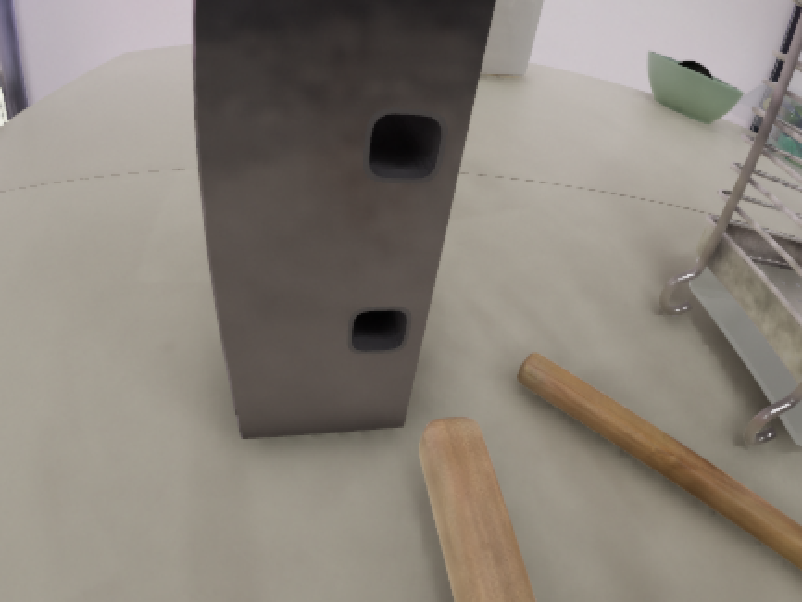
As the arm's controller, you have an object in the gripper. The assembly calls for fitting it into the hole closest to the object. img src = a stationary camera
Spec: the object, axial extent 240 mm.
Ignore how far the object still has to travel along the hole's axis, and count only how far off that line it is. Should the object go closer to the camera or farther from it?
Farther
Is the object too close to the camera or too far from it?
Too close
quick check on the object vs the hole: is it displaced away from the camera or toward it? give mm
toward the camera, 5.8 mm
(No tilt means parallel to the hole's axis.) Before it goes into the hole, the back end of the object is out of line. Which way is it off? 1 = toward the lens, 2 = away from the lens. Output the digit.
2
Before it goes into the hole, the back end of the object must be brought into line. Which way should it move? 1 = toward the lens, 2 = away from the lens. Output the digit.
1
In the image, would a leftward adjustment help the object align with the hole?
Yes
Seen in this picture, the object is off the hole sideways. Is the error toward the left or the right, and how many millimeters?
Toward the right, 5.5 mm
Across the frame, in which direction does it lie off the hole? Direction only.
right
